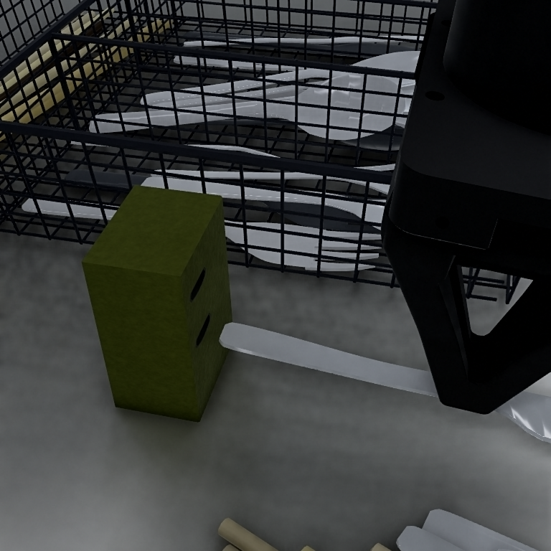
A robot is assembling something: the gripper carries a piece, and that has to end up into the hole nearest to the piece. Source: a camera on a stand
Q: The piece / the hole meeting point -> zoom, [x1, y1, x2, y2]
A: [150, 240, 380, 470]
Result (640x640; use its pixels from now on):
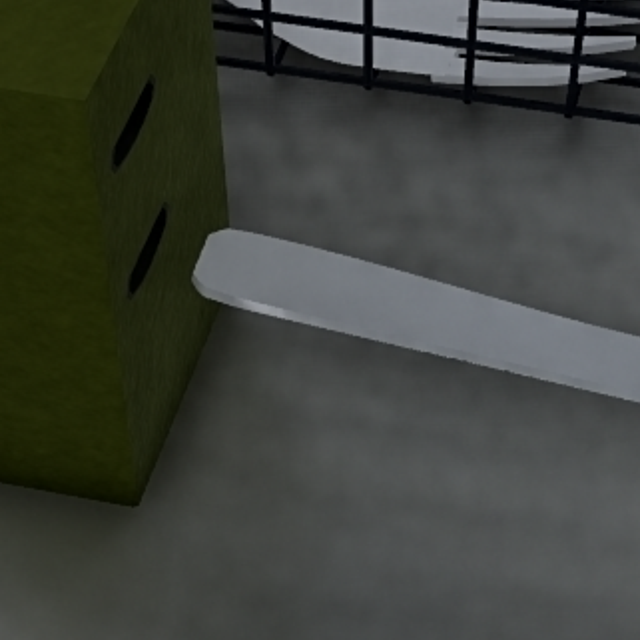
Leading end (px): [200, 257]
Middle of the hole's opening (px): [148, 252]
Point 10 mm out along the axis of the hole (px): [234, 266]
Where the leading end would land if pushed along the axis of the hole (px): [149, 249]
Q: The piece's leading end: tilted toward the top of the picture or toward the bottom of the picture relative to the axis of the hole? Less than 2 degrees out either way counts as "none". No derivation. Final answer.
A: Up
